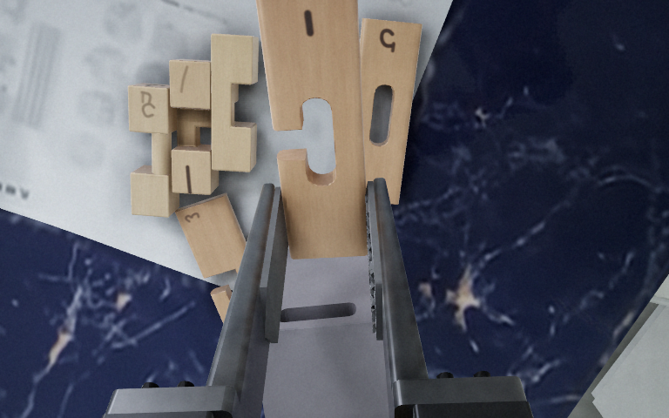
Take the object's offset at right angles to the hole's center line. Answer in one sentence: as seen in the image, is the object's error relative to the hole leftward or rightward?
Its error is rightward.

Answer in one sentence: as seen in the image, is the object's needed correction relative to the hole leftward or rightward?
Its needed correction is leftward.

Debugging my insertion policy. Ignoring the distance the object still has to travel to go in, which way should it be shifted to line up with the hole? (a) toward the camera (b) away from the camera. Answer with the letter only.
b

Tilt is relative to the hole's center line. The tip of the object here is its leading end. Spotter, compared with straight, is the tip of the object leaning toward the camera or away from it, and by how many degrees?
Away from the camera, 14.5°

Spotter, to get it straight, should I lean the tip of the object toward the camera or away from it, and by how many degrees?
Toward the camera, 14.5°

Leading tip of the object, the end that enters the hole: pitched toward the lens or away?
Away
